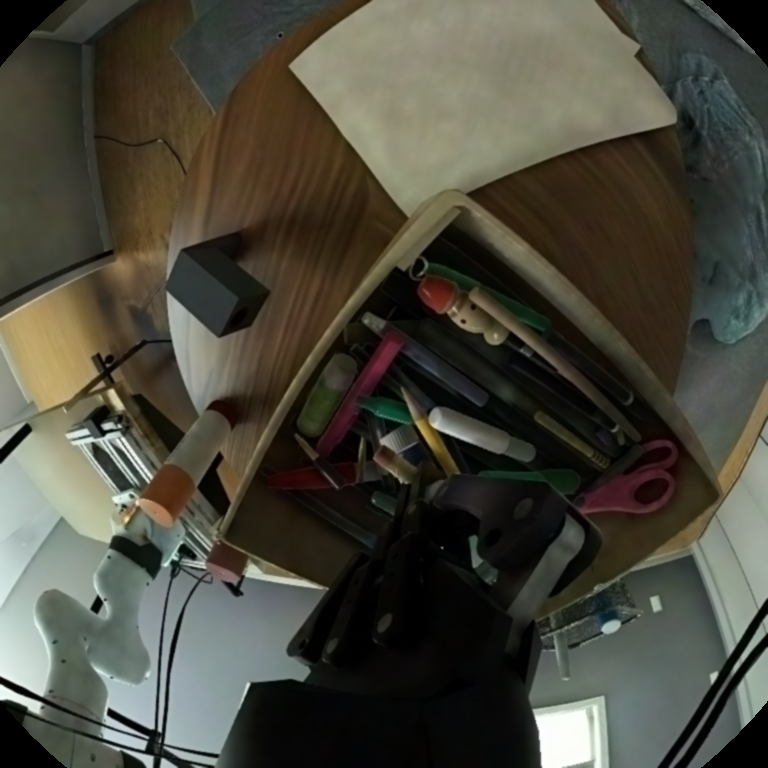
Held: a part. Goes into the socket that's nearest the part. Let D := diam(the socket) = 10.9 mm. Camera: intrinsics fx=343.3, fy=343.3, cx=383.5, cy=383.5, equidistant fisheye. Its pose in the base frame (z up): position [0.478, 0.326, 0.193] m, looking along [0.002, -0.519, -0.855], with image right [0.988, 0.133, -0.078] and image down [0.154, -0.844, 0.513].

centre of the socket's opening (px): (238, 317)
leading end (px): (378, 451)
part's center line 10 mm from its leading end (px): (394, 463)
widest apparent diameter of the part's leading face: 18 px
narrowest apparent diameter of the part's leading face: 4 px
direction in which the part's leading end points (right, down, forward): [-0.78, -0.62, -0.09]
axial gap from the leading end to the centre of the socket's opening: 89.3 mm
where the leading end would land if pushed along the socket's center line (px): (236, 336)
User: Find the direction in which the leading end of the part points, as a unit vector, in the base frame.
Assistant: [-0.86, 0.47, -0.18]
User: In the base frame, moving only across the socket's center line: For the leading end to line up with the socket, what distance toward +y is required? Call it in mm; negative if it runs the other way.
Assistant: 13.0
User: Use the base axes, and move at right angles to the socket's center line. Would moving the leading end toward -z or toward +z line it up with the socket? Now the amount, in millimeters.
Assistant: 6.9 mm +z
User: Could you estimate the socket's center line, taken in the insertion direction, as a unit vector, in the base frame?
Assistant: [-0.87, 0.46, -0.21]
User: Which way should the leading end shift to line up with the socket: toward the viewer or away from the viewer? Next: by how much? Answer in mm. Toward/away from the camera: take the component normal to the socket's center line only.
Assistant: 13.9 mm toward
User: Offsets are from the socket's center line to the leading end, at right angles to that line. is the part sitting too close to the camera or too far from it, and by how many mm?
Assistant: too far from the camera, 13.9 mm
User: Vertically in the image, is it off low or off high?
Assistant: Low
